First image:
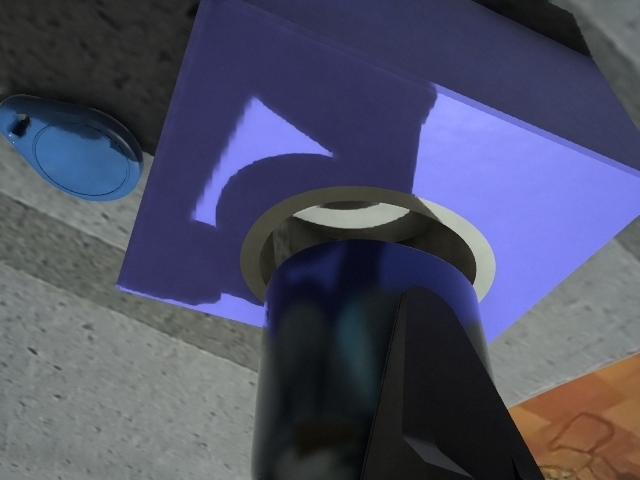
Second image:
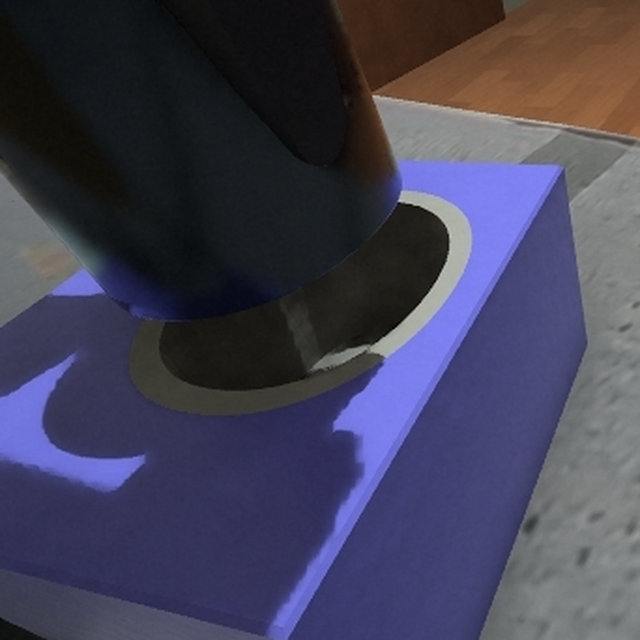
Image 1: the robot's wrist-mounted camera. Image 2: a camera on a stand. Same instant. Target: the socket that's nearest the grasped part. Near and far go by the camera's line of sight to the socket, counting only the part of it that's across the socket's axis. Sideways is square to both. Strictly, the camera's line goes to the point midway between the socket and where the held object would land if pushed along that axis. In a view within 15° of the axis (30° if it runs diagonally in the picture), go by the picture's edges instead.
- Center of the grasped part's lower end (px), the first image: [371, 305]
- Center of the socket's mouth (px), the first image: [367, 273]
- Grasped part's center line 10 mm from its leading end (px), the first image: [374, 354]
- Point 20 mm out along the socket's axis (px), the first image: [373, 366]
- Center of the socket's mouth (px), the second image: [315, 278]
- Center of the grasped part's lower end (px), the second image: [269, 222]
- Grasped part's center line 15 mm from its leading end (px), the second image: [196, 97]
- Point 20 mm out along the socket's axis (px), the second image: [234, 130]
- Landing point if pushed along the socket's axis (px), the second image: [301, 280]
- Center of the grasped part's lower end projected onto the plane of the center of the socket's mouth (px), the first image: [369, 267]
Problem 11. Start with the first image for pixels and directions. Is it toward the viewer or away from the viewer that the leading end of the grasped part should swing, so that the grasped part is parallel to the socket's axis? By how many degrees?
1° toward
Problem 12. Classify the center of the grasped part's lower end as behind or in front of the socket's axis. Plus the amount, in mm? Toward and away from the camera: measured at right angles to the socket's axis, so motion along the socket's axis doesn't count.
2 mm in front
